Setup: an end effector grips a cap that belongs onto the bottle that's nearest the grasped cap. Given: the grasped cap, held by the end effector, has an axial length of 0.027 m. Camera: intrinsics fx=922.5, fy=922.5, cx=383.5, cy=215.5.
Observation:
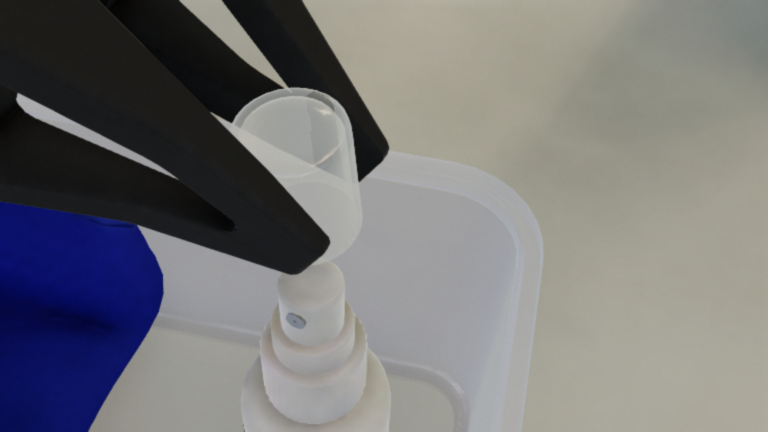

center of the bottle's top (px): (310, 281)
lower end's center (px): (307, 221)
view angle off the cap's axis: 38°
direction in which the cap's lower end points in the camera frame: [0.05, 0.60, 0.80]
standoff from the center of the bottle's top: 12 mm
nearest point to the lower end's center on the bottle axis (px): (309, 242)
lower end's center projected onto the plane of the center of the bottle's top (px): (309, 260)
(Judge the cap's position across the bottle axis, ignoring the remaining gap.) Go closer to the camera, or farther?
Closer.
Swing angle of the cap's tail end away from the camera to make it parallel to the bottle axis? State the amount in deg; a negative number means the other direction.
3
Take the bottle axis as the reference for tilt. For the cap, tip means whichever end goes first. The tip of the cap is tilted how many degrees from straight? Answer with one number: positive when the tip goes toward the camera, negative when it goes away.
-3°
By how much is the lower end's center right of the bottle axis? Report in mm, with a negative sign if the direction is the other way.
0
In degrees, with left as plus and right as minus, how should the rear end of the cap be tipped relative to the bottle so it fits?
-5°
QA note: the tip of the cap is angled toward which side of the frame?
Right
